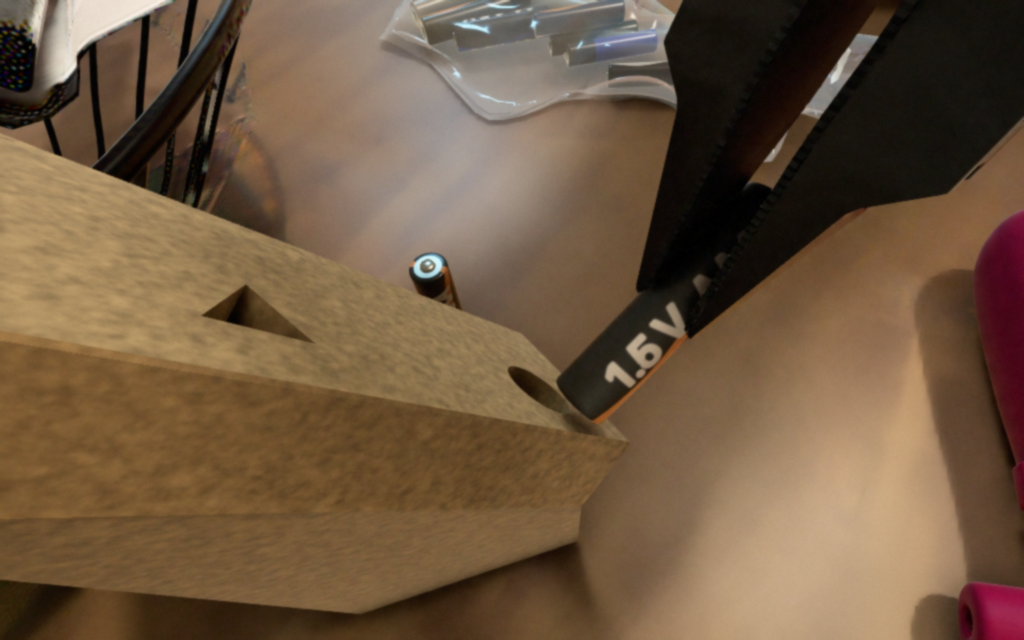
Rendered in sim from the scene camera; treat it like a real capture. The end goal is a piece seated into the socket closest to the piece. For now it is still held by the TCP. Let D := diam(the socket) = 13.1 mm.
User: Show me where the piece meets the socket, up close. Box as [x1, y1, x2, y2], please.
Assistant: [340, 220, 760, 640]
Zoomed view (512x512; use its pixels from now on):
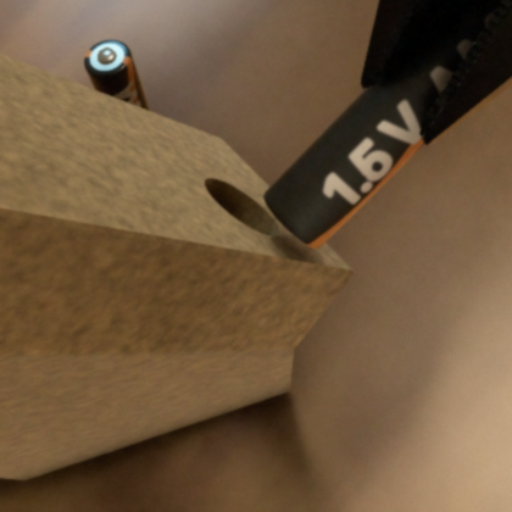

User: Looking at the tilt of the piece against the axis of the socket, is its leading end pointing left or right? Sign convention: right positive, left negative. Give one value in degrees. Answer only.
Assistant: -8

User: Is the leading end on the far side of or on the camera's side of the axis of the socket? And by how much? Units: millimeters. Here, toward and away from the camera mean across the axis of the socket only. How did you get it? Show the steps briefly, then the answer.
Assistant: Leading end at [287, 223], socket at [242, 206]
Gap along the axis ≈ 2.9 mm
Pushed straight in, it lands at [275, 240]
Its miss has a component of 7.7 px towards the camera
Scale that way ≈ 2.04 px/mm
Offset = 7.7 / 2.04 = 3.8 mm
=> 3.8 mm to the camera's side

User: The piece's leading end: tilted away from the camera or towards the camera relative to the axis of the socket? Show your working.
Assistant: If it were straight, the piece would be seen about 75° from end-on
It's seen about 79° from end-on
Its back end leans 79 - 75 = 4° away from the camera, so its leading end points towards the camera
=> towards

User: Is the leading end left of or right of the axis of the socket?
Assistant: right
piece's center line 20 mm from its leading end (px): [393, 117]
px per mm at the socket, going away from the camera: 2.0
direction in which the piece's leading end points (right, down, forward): [-0.67, 0.72, 0.16]
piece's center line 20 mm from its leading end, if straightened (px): [377, 103]
